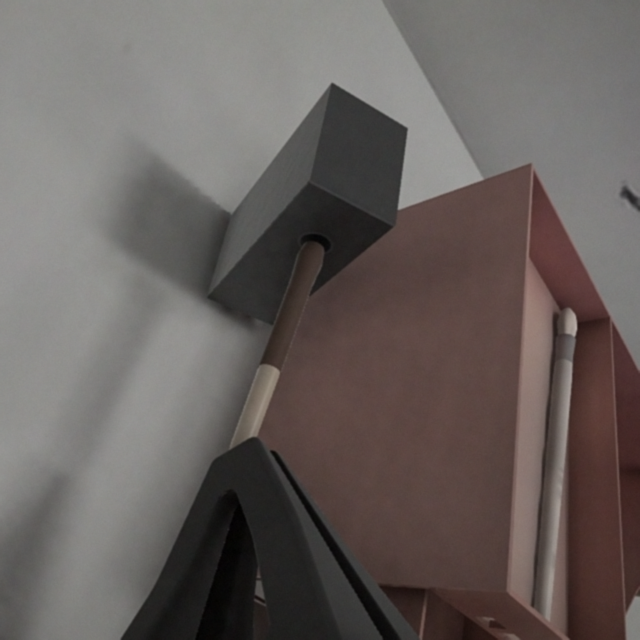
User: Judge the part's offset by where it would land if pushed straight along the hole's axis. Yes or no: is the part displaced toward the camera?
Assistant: Yes
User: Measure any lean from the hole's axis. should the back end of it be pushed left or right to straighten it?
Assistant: right
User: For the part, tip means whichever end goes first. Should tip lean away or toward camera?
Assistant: toward
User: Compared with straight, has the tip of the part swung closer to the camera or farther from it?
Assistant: farther
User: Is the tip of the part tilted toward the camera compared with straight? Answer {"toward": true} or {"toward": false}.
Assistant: {"toward": false}
